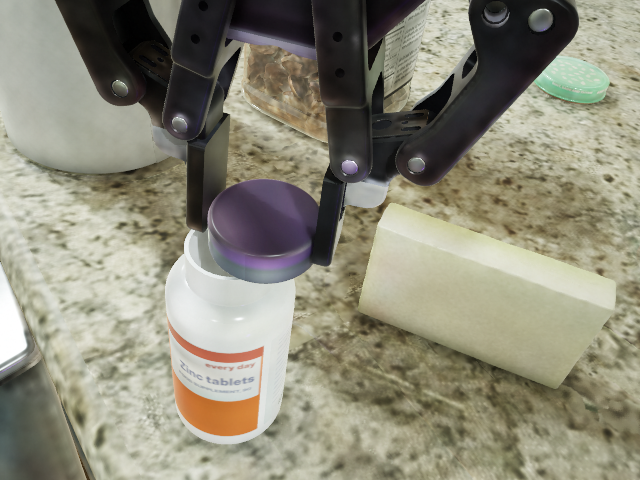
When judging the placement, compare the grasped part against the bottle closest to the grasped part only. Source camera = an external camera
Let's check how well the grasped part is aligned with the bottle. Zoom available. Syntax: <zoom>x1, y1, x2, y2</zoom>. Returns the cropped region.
<zoom>130, 100, 380, 350</zoom>
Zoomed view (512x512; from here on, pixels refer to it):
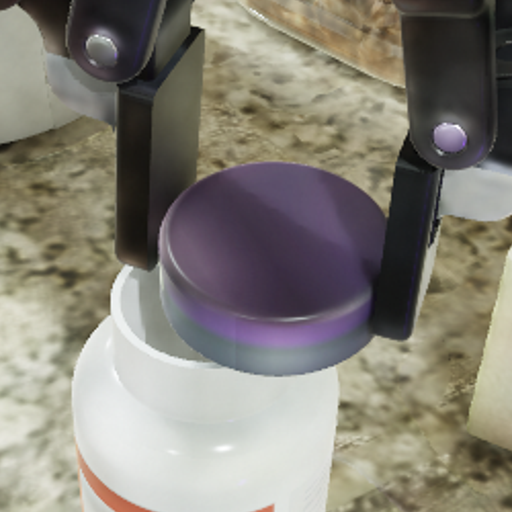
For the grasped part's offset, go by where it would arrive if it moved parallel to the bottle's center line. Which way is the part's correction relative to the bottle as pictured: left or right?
Left
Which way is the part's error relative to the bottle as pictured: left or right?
Right
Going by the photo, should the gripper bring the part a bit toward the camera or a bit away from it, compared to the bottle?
A bit away from the camera, 2.4 mm.
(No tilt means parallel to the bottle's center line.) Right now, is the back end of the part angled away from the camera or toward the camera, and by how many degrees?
Toward the camera, 3 degrees
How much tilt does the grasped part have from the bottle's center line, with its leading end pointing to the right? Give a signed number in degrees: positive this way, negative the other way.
1
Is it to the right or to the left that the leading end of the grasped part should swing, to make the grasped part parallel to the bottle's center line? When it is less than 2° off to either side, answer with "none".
none
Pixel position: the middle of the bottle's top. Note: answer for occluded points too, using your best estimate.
(209, 298)
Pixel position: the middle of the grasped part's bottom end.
(276, 291)
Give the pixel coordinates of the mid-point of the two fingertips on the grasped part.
(278, 274)
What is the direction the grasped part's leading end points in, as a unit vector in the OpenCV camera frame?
[-0.10, 0.69, 0.71]
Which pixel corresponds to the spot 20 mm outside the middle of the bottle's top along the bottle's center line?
(210, 211)
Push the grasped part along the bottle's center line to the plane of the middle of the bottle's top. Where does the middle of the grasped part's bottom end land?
(274, 310)
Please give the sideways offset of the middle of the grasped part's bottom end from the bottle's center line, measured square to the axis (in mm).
11.8 mm
